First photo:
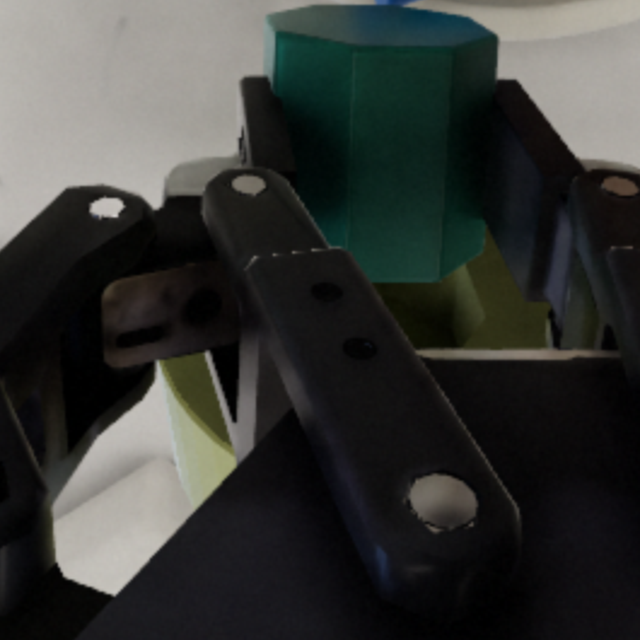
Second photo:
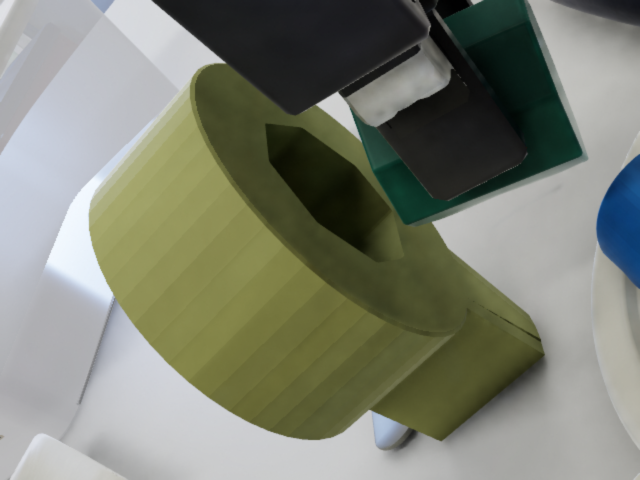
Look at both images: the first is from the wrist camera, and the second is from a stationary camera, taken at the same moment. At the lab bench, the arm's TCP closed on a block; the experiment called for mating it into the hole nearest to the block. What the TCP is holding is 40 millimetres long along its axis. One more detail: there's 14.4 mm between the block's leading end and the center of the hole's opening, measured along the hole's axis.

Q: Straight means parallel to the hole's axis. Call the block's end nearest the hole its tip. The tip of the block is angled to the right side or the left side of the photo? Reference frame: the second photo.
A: It is angled to the left side.
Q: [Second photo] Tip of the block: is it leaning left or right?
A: Left.
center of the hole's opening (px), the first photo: [364, 292]
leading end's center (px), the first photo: [367, 237]
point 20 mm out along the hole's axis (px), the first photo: [365, 217]
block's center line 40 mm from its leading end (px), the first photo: [378, 22]
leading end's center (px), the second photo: [382, 149]
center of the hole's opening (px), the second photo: [337, 191]
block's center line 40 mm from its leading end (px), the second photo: [556, 76]
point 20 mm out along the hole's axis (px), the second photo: [398, 129]
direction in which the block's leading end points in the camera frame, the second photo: [-0.89, 0.36, 0.28]
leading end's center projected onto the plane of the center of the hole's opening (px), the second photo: [339, 193]
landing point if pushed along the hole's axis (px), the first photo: [366, 290]
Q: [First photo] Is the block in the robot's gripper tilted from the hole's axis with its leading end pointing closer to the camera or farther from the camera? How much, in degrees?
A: closer, 22 deg
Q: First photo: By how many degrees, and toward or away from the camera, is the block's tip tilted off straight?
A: 22 degrees, toward the camera.
